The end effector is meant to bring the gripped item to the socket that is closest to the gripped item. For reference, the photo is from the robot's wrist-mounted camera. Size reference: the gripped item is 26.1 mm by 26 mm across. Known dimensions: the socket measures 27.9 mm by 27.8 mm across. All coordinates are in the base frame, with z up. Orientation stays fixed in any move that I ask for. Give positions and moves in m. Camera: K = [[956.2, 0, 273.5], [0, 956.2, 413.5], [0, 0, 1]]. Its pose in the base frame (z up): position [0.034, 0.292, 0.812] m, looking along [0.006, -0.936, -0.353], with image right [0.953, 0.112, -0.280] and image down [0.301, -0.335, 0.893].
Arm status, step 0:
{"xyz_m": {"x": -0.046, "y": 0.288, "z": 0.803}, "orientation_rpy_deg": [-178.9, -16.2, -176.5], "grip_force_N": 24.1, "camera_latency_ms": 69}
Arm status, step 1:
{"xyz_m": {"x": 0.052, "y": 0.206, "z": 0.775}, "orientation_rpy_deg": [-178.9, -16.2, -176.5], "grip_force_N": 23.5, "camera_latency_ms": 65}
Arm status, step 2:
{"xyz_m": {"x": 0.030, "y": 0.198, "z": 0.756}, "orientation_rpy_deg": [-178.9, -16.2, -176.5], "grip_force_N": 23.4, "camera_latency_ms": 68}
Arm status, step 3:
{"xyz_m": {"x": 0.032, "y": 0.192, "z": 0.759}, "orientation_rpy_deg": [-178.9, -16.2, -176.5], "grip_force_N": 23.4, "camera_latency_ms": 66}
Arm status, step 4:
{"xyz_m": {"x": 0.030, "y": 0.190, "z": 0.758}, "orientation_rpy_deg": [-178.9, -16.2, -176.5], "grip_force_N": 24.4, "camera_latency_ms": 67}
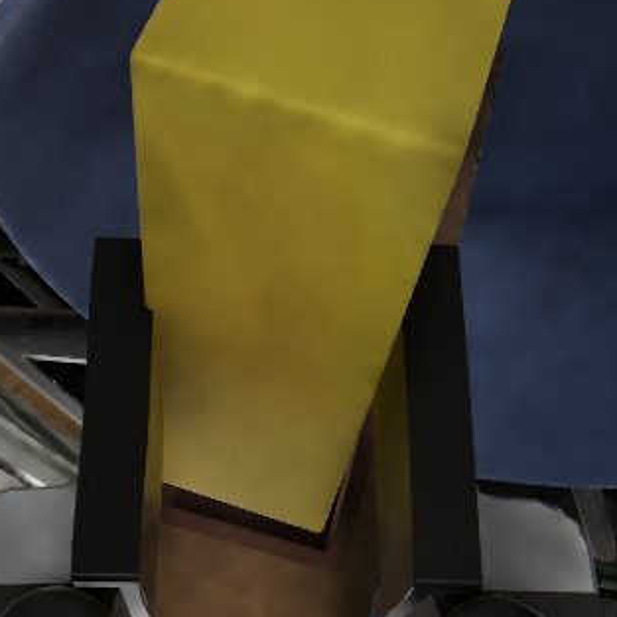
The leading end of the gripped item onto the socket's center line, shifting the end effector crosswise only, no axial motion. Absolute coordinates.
{"x": 0.032, "y": 0.190, "z": 0.756}
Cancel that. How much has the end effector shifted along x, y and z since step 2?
{"x": 0.000, "y": -0.008, "z": 0.002}
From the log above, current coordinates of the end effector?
{"x": 0.030, "y": 0.190, "z": 0.758}
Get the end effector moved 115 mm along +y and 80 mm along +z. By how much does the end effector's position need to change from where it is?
{"x": 0.000, "y": 0.115, "z": 0.080}
